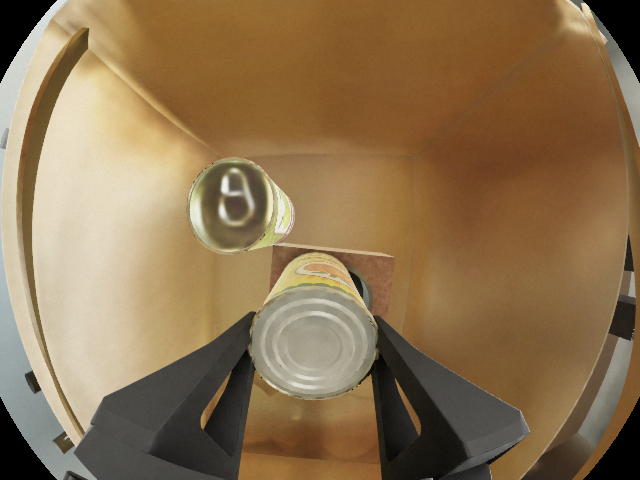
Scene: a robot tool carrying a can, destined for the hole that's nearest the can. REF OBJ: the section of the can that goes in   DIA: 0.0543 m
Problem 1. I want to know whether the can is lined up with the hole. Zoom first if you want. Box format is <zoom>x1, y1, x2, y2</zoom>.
<zoom>250, 220, 420, 390</zoom>
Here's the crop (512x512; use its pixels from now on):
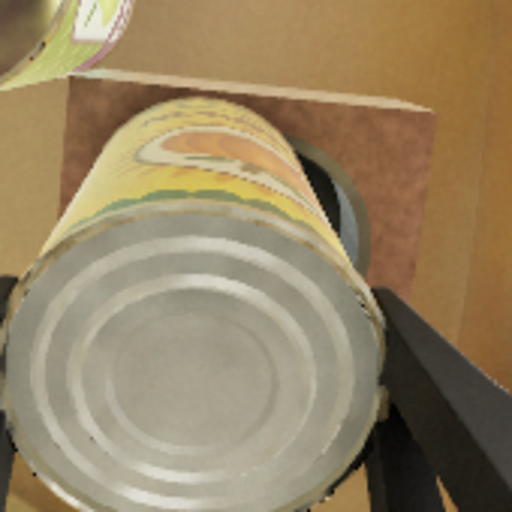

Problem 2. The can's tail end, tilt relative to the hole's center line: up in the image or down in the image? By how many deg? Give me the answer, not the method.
4° down

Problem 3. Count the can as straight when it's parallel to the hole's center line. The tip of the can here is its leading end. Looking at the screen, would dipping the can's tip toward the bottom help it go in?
Yes

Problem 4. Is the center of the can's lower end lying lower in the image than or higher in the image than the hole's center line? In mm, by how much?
13 mm higher

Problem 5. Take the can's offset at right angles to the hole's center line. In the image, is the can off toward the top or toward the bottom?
Top

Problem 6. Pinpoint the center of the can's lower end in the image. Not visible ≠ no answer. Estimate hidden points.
[197, 206]

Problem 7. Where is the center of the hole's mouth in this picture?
[251, 249]

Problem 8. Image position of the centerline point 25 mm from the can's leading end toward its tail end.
[196, 239]

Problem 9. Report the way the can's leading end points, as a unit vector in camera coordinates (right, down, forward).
[-0.01, -0.10, 1.00]

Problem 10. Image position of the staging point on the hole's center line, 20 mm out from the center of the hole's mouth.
[255, 272]

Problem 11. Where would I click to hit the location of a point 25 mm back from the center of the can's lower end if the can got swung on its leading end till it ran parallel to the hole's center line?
[194, 231]

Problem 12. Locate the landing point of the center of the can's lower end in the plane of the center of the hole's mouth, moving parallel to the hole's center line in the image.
[198, 199]

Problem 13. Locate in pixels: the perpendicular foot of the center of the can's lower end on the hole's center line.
[253, 257]
